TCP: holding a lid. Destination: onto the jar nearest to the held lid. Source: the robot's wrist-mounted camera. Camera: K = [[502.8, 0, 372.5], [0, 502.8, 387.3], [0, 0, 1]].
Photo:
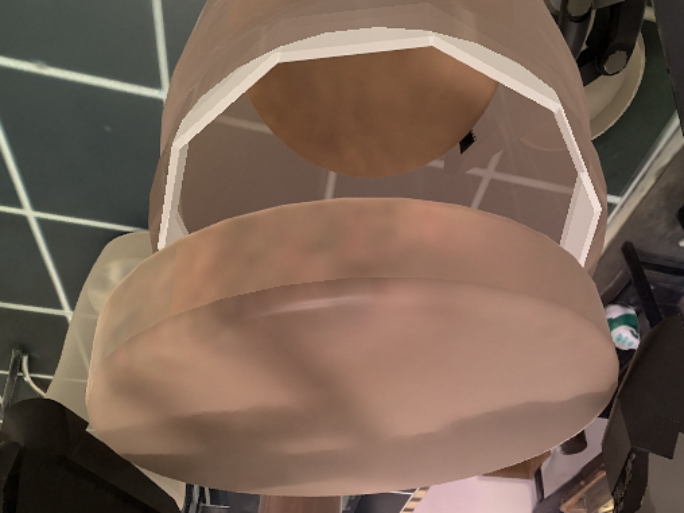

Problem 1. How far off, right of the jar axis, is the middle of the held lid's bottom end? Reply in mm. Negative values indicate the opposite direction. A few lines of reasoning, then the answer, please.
Leading end at (355, 367), jar at (380, 274)
Gap along the axis ≈ 18.5 mm
Pushed straight on, it lands at (355, 310)
Its miss has a component of 25.6 px left
Scale that way ≈ 4.08 px/mm
Offset = 25.6 / 4.08 = 6.3 mm
So: -6.3
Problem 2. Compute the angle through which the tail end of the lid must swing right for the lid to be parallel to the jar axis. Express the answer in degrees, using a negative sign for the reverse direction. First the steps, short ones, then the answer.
Leading end at (355, 367)
10 mm back along its center line: (358, 407)
If it were straight, that would be at (355, 403)
The difference has a component of 2.7 px right
At about 4.49 px/mm, that's 2.7 / 4.49 = 0.6 mm
Its tail end leans asin(0.6 / 10) = 3° that way, so its leading end points left
So: -3
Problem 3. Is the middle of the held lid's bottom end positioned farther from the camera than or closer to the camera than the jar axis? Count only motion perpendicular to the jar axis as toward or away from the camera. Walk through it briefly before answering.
Leading end at (355, 367), jar at (380, 274)
Gap along the axis ≈ 18.5 mm
Pushed straight on, it lands at (355, 310)
Its miss has a component of 34.9 px farther from the camera
Scale that way ≈ 3.0 px/mm
Offset = 34.9 / 3.0 = 11.6 mm
So: Farther
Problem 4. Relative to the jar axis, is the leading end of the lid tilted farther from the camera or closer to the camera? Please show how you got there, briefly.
If it were straight, the lid would be seen about 52° from end-on
It's seen about 62° from end-on
Its tail end leans 62 - 52 = 10° farther from the camera, so its leading end points closer to the camera
So: Closer
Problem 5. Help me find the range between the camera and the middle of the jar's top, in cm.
12.1 cm
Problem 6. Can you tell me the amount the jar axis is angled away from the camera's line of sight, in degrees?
42°
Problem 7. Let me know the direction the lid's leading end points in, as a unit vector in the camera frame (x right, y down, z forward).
[-0.08, -0.90, 0.42]
